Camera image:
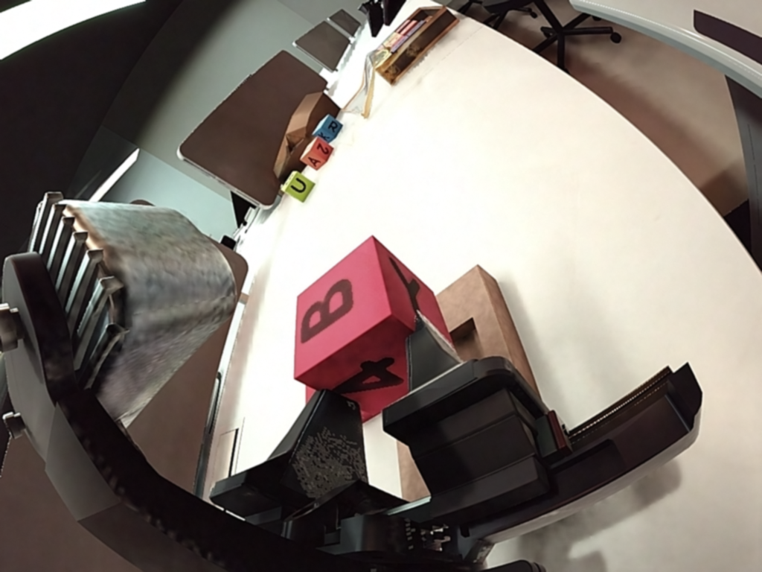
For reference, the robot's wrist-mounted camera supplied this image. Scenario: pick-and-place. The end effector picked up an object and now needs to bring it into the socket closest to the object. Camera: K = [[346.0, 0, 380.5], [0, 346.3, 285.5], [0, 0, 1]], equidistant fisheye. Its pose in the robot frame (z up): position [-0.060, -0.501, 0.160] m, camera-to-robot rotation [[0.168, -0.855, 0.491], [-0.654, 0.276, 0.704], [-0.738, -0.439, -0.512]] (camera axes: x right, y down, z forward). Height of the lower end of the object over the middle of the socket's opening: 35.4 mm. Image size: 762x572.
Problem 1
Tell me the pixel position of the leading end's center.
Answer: [405, 352]
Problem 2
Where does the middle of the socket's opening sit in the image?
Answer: [445, 379]
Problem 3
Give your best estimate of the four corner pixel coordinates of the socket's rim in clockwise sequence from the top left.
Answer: [404, 360], [472, 316], [498, 402], [415, 440]
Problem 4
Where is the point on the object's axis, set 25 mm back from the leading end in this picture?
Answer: [372, 330]
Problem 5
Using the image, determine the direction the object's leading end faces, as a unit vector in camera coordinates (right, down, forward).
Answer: [0.64, 0.52, 0.57]
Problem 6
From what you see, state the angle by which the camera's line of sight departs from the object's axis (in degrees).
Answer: 46°
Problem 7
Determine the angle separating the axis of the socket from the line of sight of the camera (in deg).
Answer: 43°
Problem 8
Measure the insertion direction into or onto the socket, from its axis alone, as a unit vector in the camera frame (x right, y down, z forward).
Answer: [0.74, 0.44, 0.51]
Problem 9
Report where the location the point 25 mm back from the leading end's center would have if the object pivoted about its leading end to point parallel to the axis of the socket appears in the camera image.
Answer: [367, 334]
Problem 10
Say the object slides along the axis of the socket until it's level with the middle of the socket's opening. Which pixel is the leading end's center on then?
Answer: [448, 372]
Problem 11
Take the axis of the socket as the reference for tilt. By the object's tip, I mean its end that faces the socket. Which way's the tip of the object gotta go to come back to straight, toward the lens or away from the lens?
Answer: Toward
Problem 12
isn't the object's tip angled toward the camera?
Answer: no
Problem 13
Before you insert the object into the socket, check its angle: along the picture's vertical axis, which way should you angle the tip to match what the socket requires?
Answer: Up
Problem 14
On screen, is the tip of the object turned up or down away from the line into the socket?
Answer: down
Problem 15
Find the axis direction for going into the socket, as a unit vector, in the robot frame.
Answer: [0.00, 0.00, -1.00]
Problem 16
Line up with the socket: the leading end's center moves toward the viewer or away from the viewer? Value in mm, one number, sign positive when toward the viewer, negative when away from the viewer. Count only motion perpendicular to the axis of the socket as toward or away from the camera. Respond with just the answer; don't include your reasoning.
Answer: -0.1
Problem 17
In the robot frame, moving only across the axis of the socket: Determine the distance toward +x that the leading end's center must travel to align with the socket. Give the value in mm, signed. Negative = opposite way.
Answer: -4.1
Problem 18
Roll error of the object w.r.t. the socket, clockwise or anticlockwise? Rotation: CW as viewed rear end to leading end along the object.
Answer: anticlockwise
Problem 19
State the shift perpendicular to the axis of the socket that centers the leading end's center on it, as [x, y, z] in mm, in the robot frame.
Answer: [-4.1, 2.0, 0.0]
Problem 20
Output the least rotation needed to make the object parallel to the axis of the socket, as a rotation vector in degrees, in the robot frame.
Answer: [-7, -3, 0]
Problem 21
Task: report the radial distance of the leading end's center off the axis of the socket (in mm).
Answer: 4.6 mm
